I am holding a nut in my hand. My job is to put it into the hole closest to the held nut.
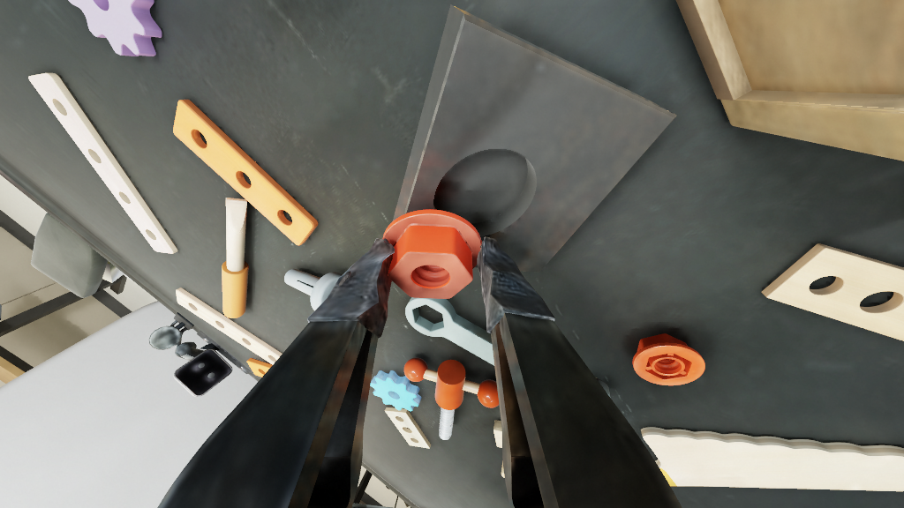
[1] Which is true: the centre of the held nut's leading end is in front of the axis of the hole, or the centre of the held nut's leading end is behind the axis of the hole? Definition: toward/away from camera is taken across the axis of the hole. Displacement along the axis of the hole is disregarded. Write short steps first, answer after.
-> Leading end at (432,246), hole at (485,199)
Gap along the axis ≈ 9.7 mm
Pushed straight in, it lands at (428,228)
Its miss has a component of 8.3 px away from the viewer
Scale that way ≈ 2.05 px/mm
Offset = 8.3 / 2.05 = 4.0 mm
Answer: Behind

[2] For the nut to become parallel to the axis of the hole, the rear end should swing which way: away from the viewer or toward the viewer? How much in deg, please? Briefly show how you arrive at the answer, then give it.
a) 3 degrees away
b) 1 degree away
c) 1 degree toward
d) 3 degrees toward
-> Leading end at (432,246)
10 mm back along its center line: (431,269)
If it were straight, that would be at (437,268)
The difference has a component of 1.1 px toward the viewer
At about 1.94 px/mm, that's 1.1 / 1.94 = 0.6 mm
Its rear end leans asin(0.6 / 10) = 3° that way, so its leading end points away from the viewer
Answer: a

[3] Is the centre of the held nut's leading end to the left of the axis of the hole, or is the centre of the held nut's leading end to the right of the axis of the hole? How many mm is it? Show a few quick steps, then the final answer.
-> Leading end at (432,246), hole at (485,199)
Gap along the axis ≈ 9.7 mm
Pushed straight in, it lands at (428,228)
Its miss has a component of 63.6 px to the left
Scale that way ≈ 2.75 px/mm
Offset = 63.6 / 2.75 = 23.1 mm
Answer: Left, 23.1 mm

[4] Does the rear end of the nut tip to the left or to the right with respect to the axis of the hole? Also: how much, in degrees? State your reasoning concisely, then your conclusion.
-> Leading end at (432,246)
10 mm back along its center line: (431,269)
If it were straight, that would be at (437,268)
The difference has a component of 6.2 px to the left
At about 3.05 px/mm, that's 6.2 / 3.05 = 2.0 mm
Its rear end leans asin(2.0 / 10) = 12° that way, so its leading end points to the right
Answer: Left, 12 degrees
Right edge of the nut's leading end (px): (481,237)
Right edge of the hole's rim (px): (536,181)
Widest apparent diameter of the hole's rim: 109 px
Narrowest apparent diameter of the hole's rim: 81 px
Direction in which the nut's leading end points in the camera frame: [0.00, -0.75, 0.66]
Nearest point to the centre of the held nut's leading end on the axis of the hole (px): (494,216)
